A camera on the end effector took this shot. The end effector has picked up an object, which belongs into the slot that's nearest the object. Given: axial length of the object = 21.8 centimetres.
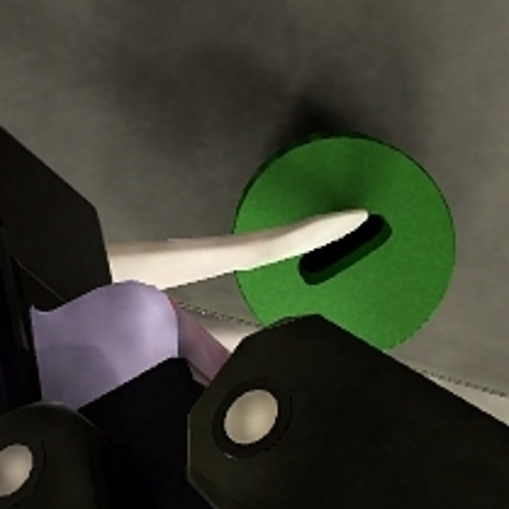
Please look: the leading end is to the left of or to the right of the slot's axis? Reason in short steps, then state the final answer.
Leading end at (351, 226), slot at (343, 247)
Gap along the axis ≈ 1.0 mm
Pushed straight in, it lands at (351, 225)
Its miss has a component of 8.2 px to the right
Scale that way ≈ 5.05 px/mm
Offset = 8.2 / 5.05 = 1.6 mm
Final answer: right

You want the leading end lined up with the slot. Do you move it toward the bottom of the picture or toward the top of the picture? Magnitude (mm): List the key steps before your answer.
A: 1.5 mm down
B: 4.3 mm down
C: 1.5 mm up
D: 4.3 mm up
Leading end at (351, 226), slot at (343, 247)
Gap along the axis ≈ 1.0 mm
Pushed straight in, it lands at (351, 225)
Its miss has a component of 21.7 px toward the top of the picture
Scale that way ≈ 5.03 px/mm
Offset = 21.7 / 5.03 = 4.3 mm
Final answer: B

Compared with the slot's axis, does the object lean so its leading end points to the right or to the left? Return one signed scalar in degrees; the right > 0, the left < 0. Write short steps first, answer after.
Leading end at (351, 226)
50 mm back along its center line: (295, 237)
If it were straight, that would be at (358, 237)
The difference has a component of 62.8 px to the left
At about 5.89 px/mm, that's 62.8 / 5.89 = 10.7 mm
Its back end leans asin(10.7 / 50) = 12° that way, so its leading end points to the right
Final answer: +12
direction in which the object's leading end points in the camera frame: [0.25, -0.05, 0.97]
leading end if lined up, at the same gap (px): (343, 247)
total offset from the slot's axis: 4.6 mm
